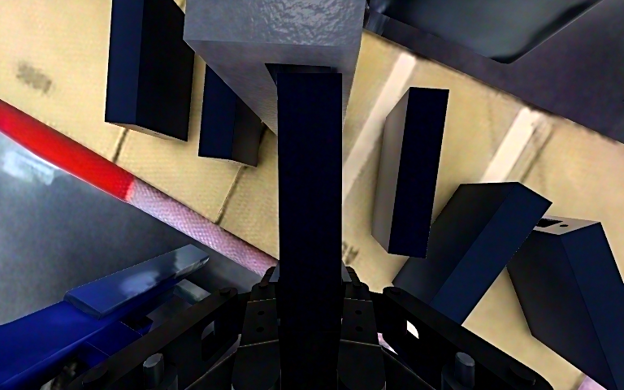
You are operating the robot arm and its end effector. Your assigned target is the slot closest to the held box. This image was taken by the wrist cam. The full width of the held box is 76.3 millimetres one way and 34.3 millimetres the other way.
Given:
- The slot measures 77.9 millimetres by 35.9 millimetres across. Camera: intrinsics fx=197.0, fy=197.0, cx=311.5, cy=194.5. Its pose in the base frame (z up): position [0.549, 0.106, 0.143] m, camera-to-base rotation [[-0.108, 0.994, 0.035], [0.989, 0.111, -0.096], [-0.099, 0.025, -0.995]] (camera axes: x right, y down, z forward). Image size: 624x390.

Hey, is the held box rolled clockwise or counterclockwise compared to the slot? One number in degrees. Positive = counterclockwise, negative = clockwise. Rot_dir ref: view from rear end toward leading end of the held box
-6
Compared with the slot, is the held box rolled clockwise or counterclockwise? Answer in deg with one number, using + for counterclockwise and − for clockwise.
-6
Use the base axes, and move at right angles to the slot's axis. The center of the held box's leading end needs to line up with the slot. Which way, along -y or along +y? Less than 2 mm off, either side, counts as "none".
-y
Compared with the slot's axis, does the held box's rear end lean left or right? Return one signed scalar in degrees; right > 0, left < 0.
7
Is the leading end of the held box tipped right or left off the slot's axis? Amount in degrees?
7 degrees left
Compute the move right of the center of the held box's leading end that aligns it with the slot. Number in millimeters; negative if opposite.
-3
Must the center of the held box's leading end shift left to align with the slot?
yes
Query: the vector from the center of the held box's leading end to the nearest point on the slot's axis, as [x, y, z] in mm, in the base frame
[0.0, -3.5, -2.4]
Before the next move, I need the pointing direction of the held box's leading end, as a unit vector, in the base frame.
[-0.99, -0.11, 0.03]
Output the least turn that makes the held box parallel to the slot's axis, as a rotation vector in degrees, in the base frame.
[0, -1, -6]
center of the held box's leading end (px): (309, 103)
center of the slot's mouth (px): (305, 98)
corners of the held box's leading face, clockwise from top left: (276, 72), (342, 72), (328, 120), (290, 120)
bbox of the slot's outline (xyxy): [264, 62, 330, 119]
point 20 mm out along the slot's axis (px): (303, 126)
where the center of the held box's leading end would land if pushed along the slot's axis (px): (310, 97)
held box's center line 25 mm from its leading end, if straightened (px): (305, 138)
